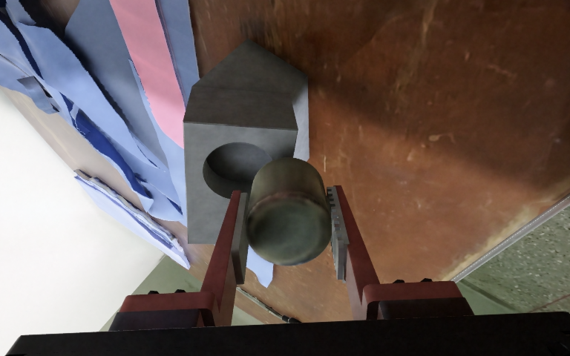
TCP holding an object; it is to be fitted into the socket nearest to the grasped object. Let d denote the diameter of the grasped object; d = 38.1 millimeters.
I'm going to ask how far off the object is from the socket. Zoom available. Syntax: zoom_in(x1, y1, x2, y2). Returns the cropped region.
zoom_in(110, 30, 380, 300)
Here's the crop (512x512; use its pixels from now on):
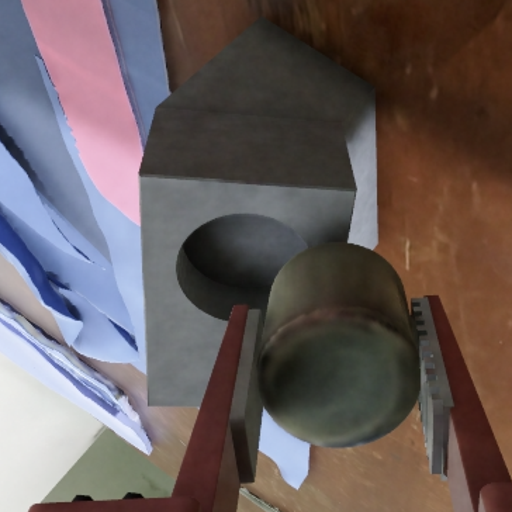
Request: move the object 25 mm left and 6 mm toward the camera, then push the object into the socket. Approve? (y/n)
No. Swing the object's rear end 4.8 deg right and 13.4 deg away from the camera, pivoting on its leading end. Then make that move, and slide it straight in.
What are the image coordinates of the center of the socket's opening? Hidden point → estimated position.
(245, 271)
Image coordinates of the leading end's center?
(337, 303)
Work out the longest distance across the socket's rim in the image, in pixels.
138 px
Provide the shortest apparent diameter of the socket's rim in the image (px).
109 px
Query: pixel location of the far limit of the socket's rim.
(251, 322)
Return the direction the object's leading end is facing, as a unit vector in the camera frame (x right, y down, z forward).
[0.00, -0.42, 0.91]
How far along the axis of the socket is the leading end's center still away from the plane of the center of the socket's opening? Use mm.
9 mm
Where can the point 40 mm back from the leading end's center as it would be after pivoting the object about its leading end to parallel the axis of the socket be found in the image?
(354, 411)
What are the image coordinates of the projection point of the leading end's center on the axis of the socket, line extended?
(245, 292)
